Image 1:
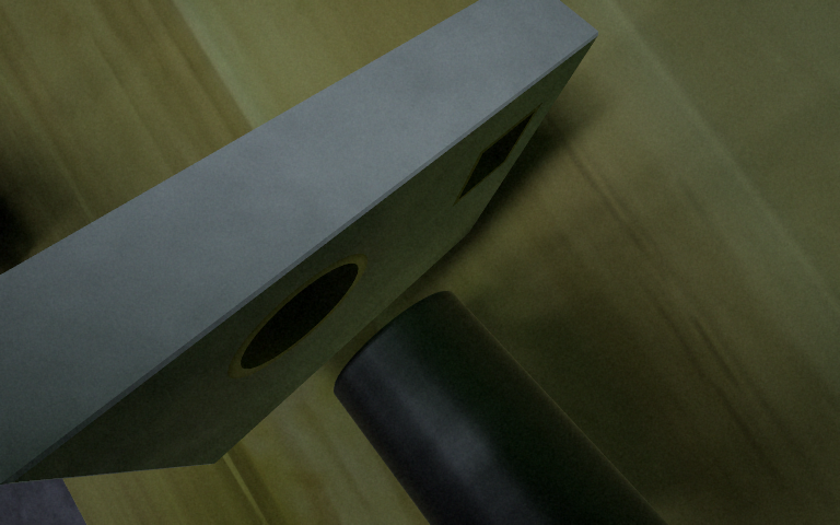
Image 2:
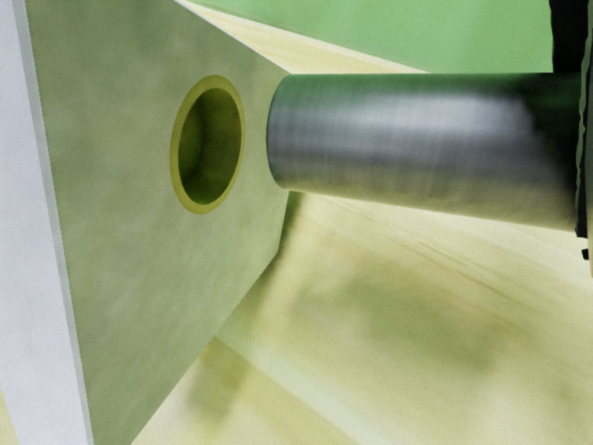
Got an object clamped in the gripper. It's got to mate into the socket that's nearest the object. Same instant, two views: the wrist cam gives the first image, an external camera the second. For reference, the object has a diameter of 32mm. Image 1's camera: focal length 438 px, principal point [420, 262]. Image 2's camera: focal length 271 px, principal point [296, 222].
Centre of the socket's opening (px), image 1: [304, 315]
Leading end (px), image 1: [395, 342]
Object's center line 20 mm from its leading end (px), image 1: [459, 419]
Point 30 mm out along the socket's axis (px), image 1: [397, 415]
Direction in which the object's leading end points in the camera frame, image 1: [-0.64, -0.70, 0.32]
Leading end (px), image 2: [290, 135]
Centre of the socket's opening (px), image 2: [215, 150]
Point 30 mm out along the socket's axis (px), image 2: [314, 174]
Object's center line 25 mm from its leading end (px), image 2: [376, 142]
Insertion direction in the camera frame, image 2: [-0.95, -0.27, 0.18]
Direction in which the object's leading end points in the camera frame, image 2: [-0.93, -0.18, 0.33]
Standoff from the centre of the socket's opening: 18.9 mm
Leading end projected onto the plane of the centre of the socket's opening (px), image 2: [232, 122]
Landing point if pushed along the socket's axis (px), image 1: [334, 279]
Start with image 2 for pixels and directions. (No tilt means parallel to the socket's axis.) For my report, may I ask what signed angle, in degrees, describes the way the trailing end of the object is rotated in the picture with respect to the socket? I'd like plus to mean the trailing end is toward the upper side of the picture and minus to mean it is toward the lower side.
+7°
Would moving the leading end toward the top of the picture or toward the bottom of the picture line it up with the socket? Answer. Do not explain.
Down
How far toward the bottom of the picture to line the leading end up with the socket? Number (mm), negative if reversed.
8.9
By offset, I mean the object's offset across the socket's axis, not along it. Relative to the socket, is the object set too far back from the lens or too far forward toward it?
Too far back from the lens, 7.6 mm.
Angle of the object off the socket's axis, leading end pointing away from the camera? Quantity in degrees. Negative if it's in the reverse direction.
8
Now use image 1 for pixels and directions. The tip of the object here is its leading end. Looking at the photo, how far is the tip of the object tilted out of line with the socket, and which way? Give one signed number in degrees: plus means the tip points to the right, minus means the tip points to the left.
5°
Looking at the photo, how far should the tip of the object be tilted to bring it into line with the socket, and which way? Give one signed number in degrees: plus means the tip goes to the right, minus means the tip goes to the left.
-5°
